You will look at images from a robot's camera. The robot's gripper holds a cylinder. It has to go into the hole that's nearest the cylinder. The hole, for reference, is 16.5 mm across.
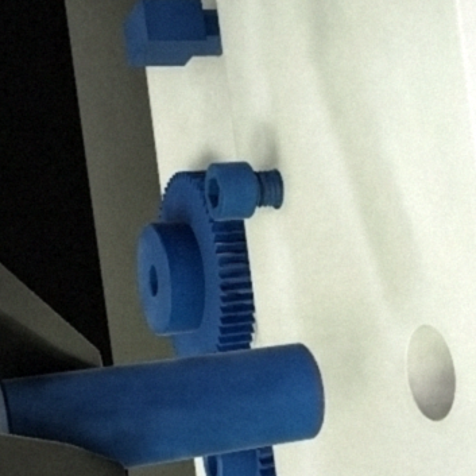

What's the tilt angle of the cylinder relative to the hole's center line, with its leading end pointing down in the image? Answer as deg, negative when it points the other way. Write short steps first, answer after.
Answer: Leading end at (306, 390)
30 mm back along its center line: (129, 415)
If it were straight, that would be at (131, 415)
The difference has a component of 0.1 px down in the image
At about 6.43 px/mm, that's 0.1 / 6.43 = 0.0 mm
Its back end leans asin(0.0 / 30) = 0° that way
Answer: 0
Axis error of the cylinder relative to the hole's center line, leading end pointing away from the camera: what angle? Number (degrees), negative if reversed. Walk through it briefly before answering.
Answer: If it were straight, the cylinder would be seen about 67° from end-on
It's seen about 69° from end-on
Its back end leans 69 - 67 = 2° farther from the camera, so its leading end points closer to the camera
Answer: -2
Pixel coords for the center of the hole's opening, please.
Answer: (429, 372)
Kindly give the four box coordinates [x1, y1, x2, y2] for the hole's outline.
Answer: [405, 325, 454, 420]
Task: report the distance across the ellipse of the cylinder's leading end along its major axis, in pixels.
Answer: 97
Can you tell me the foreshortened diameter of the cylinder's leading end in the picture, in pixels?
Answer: 35
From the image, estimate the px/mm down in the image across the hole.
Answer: 5.7
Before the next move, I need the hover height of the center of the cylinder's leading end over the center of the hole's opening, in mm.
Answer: 23.3
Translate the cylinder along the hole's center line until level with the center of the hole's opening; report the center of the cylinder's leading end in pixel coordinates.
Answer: (428, 373)
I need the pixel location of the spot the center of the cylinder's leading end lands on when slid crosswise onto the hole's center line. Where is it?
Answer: (307, 390)
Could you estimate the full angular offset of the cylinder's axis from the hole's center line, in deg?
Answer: 2
